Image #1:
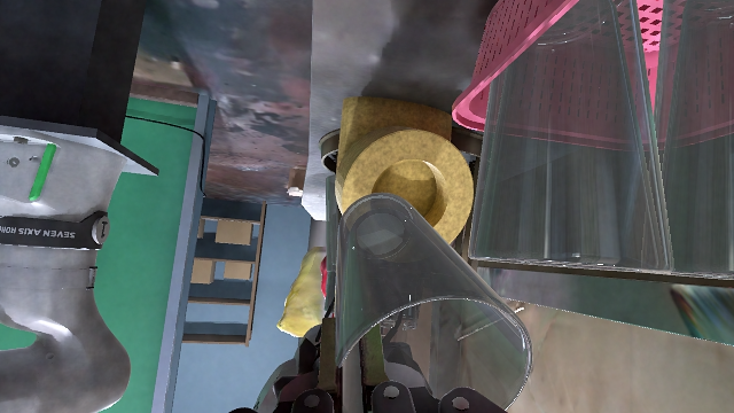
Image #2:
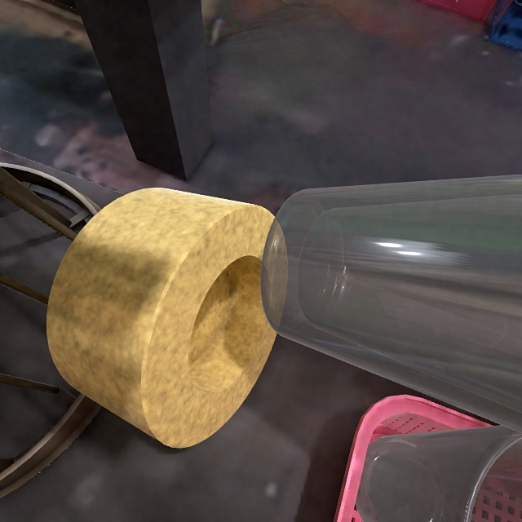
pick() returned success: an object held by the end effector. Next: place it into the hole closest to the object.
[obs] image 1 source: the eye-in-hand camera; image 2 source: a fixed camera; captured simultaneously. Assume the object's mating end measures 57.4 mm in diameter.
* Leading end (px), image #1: [378, 229]
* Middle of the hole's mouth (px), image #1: [410, 199]
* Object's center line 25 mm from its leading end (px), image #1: [385, 248]
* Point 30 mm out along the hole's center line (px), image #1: [424, 211]
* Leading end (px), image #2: [298, 263]
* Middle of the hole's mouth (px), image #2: [235, 324]
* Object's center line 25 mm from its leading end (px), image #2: [366, 274]
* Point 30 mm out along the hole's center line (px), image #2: [303, 349]
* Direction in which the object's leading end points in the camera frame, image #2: [-0.83, -0.14, 0.54]
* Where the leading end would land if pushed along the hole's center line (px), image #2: [248, 250]
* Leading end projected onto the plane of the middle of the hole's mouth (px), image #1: [372, 219]
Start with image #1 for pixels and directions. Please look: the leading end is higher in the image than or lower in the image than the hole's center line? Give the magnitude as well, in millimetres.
13.7 mm lower
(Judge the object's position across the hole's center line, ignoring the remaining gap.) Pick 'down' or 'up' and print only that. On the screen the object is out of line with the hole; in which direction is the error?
down
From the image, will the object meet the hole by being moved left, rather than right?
No
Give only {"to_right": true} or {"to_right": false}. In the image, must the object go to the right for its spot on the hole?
{"to_right": true}
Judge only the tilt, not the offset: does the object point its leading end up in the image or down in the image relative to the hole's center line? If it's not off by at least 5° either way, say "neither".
Up
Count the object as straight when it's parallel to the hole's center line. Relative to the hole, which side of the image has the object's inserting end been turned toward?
Right
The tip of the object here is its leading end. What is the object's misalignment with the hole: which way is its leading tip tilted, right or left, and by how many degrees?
Right, 2.6 degrees
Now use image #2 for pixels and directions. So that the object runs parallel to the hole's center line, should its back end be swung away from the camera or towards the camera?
Away
